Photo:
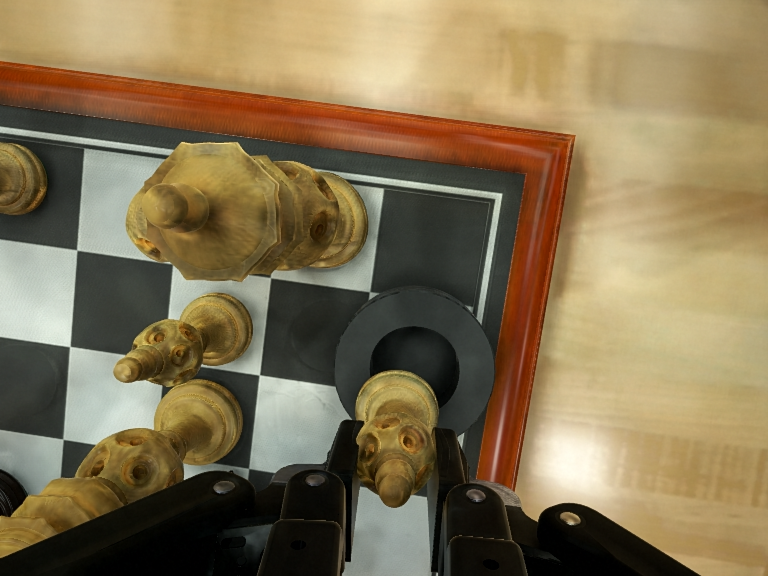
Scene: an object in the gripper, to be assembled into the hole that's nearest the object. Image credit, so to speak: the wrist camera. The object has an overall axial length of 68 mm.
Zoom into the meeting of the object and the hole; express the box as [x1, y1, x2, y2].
[290, 246, 620, 576]
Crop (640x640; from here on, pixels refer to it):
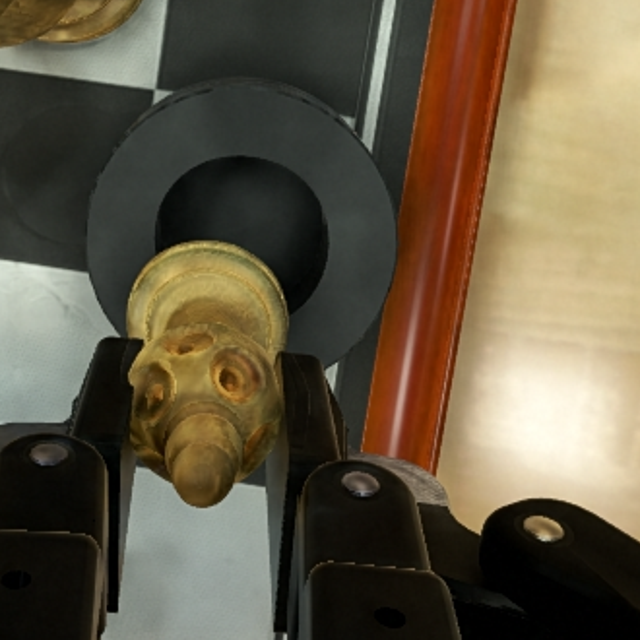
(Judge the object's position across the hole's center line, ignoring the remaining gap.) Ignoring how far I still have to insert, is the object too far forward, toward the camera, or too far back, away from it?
It's too far back.
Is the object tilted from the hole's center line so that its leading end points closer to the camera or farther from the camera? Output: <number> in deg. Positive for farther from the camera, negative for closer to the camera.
3
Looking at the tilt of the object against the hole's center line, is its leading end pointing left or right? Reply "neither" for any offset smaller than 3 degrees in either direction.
neither
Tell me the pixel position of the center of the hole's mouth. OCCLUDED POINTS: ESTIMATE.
(240, 242)
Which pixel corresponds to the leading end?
(206, 316)
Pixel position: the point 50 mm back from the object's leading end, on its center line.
(203, 425)
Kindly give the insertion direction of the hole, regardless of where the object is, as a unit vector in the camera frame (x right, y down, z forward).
[0.05, -0.10, 0.99]
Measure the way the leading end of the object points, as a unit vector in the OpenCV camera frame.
[0.03, -0.05, 1.00]
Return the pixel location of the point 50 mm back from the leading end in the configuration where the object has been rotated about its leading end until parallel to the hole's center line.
(195, 442)
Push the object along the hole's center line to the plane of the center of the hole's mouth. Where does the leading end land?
(208, 302)
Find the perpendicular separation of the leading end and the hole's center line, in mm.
13 mm
